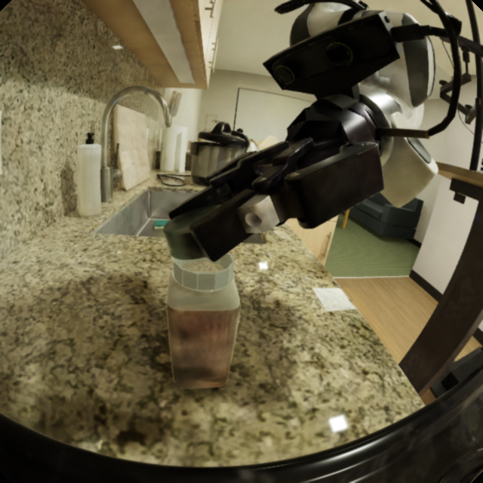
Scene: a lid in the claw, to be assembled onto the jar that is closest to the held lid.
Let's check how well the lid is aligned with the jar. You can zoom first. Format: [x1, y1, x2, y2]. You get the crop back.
[130, 200, 240, 310]
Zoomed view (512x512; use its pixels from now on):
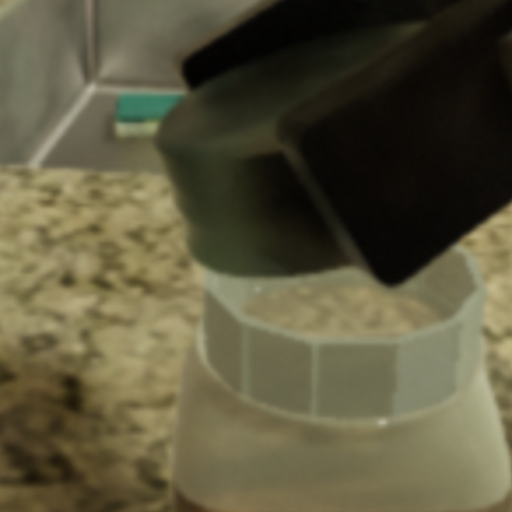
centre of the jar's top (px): (344, 270)
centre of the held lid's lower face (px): (349, 193)
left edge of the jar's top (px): (203, 262)
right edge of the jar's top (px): (485, 278)
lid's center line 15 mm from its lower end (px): (318, 87)
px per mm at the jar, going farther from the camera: 3.4
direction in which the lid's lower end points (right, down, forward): [0.21, 0.89, 0.40]
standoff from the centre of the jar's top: 12 mm
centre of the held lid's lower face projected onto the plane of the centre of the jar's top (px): (345, 271)
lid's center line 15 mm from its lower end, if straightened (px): (356, 84)

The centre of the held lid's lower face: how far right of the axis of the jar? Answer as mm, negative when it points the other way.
0

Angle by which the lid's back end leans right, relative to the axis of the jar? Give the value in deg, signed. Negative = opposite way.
-19

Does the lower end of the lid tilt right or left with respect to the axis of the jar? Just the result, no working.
right
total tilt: 19°
